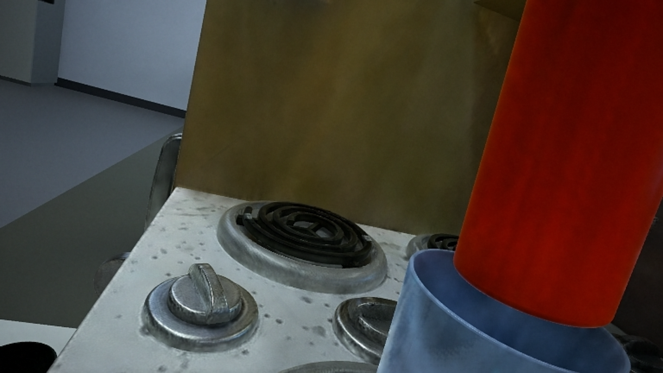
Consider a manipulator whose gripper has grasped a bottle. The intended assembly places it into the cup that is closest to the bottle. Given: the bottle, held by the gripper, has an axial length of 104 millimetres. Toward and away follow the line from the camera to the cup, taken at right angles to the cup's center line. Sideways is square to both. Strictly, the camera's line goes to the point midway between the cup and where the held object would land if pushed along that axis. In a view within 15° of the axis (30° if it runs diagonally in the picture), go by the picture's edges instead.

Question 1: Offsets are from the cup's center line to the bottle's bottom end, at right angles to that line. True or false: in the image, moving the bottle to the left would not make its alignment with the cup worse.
True

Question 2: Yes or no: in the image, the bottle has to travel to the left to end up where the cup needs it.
Yes

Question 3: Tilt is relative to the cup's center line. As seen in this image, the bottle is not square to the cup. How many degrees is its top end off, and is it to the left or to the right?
5 degrees, to the left
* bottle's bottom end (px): (524, 287)
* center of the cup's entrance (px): (508, 299)
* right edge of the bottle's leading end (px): (610, 321)
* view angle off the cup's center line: 70°
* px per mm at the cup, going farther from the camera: 1.4
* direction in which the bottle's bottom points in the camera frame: [-0.20, 0.96, 0.20]
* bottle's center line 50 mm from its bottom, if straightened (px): (623, 70)
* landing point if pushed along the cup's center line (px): (517, 303)
